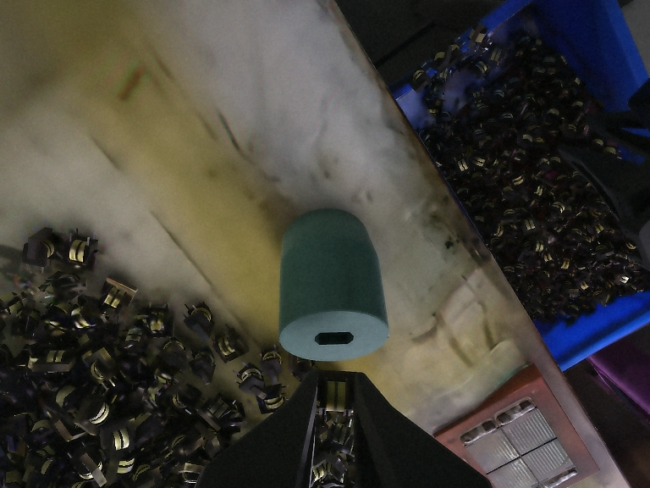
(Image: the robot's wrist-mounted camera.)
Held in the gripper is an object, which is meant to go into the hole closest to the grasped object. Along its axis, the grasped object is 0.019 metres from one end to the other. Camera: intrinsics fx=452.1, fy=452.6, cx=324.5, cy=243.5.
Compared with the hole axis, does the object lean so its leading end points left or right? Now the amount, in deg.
5° right
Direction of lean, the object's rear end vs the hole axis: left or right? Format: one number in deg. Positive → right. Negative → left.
-5
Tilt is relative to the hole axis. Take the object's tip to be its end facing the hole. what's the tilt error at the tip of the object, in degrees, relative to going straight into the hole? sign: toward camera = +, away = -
+4°
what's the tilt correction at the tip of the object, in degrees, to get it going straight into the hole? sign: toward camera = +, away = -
-4°
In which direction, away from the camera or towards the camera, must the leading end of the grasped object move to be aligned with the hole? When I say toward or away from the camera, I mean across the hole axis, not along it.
Away
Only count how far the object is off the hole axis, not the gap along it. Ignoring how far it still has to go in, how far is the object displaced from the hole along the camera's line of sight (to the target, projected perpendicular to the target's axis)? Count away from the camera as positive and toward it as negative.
-5 mm
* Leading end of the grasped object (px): [336, 372]
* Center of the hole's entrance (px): [334, 338]
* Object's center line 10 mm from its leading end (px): [335, 399]
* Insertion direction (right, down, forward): [-0.04, -0.78, 0.62]
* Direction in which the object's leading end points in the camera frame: [0.05, -0.83, 0.56]
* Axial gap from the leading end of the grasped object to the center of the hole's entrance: 16 mm
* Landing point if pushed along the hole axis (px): [333, 332]
